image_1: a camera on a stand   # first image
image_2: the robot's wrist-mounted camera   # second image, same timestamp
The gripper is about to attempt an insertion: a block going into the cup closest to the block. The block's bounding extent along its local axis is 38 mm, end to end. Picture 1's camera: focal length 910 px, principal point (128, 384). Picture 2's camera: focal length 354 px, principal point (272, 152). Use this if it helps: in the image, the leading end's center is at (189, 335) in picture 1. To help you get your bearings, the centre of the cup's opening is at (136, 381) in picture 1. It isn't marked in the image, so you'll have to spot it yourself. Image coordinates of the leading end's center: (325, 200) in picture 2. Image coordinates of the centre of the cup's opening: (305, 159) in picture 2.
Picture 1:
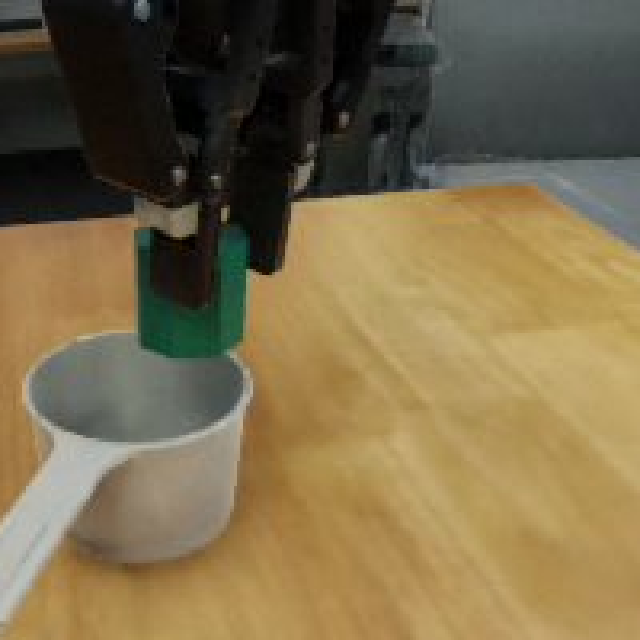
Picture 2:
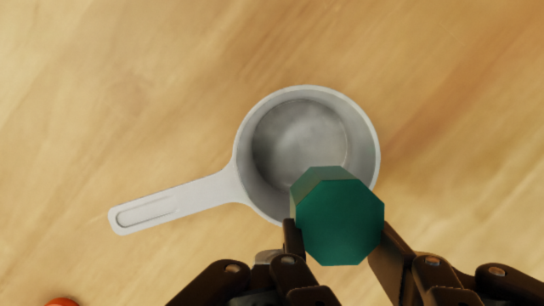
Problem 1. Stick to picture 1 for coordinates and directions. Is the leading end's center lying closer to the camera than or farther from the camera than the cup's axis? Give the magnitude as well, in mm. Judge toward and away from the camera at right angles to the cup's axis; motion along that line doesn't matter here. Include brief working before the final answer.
Leading end at (189, 335), cup at (136, 381)
Gap along the axis ≈ 22.2 mm
Pushed straight in, it lands at (189, 387)
Its miss has a component of 7.4 px closer to the camera
Scale that way ≈ 1.39 px/mm
Offset = 7.4 / 1.39 = 5.3 mm
Answer: 5.3 mm closer

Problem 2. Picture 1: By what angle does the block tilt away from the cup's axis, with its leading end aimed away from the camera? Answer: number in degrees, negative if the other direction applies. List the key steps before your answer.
If it were straight, the block would be seen about 62° from end-on
It's seen about 64° from end-on
Its tail end leans 64 - 62 = 2° farther from the camera, so its leading end points closer to the camera
Answer: -2

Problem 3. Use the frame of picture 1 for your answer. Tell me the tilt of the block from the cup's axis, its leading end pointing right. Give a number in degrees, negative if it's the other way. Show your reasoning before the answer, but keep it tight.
Leading end at (189, 335)
10 mm back along its center line: (189, 309)
If it were straight, that would be at (189, 310)
The difference has a component of 0.3 px right
At about 2.83 px/mm, that's 0.3 / 2.83 = 0.1 mm
Its tail end leans asin(0.1 / 10) = 1° that way, so its leading end points left
Answer: -1

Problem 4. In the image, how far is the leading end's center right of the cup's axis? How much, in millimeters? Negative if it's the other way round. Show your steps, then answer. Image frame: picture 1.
Leading end at (189, 335), cup at (136, 381)
Gap along the axis ≈ 22.2 mm
Pushed straight in, it lands at (189, 387)
Its miss has a component of 52.5 px right
Scale that way ≈ 2.66 px/mm
Offset = 52.5 / 2.66 = 19.7 mm
Answer: +19.7
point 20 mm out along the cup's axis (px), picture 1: (134, 334)
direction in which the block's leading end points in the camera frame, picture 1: [0.03, 0.88, 0.48]
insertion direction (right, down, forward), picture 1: [0.04, 0.85, 0.52]
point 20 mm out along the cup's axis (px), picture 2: (308, 165)
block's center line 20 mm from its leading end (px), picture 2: (332, 211)
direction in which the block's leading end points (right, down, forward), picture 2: [-0.02, -0.11, 0.99]
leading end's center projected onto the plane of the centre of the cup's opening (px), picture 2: (320, 190)
